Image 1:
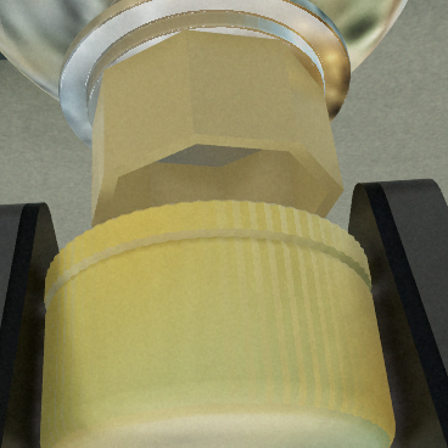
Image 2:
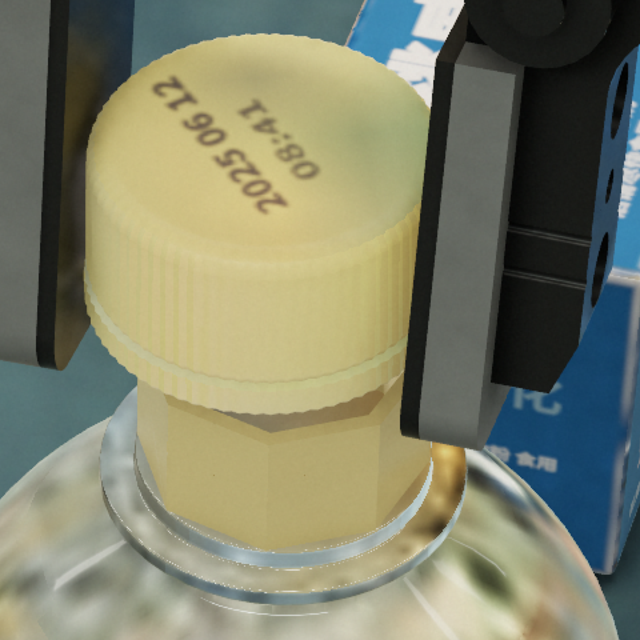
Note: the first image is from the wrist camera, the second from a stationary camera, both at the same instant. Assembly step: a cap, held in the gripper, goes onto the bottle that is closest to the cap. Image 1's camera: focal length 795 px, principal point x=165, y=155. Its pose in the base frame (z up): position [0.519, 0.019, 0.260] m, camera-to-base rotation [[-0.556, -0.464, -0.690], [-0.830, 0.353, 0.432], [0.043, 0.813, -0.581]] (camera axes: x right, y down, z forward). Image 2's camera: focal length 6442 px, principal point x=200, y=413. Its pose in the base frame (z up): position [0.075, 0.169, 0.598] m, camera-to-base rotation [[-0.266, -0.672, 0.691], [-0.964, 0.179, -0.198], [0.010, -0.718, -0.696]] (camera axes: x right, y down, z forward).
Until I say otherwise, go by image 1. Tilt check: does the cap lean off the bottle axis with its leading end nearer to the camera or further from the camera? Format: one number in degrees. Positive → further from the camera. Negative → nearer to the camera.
0
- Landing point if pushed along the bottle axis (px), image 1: x=200, y=219
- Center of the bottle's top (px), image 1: x=215, y=208
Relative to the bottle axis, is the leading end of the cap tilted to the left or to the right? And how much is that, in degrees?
1° right
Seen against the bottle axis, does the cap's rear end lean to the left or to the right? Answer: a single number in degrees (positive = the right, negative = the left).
-1
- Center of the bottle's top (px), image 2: x=286, y=341
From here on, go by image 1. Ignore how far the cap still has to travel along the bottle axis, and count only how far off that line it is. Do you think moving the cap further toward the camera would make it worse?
No
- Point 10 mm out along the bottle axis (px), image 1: x=223, y=300
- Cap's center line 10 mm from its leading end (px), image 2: x=266, y=203
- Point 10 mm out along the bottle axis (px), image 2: x=288, y=255
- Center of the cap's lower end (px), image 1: x=206, y=283
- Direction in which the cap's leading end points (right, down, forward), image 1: [-0.03, -0.81, 0.58]
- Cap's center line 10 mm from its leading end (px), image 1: x=212, y=384
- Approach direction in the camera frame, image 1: [-0.04, -0.81, 0.58]
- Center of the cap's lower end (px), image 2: x=265, y=290
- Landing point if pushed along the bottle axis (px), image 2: x=264, y=352
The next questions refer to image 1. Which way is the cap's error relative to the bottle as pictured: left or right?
Left
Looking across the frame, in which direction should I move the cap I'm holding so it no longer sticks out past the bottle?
To the right.
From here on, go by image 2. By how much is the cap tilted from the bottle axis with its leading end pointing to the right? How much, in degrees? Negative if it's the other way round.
1
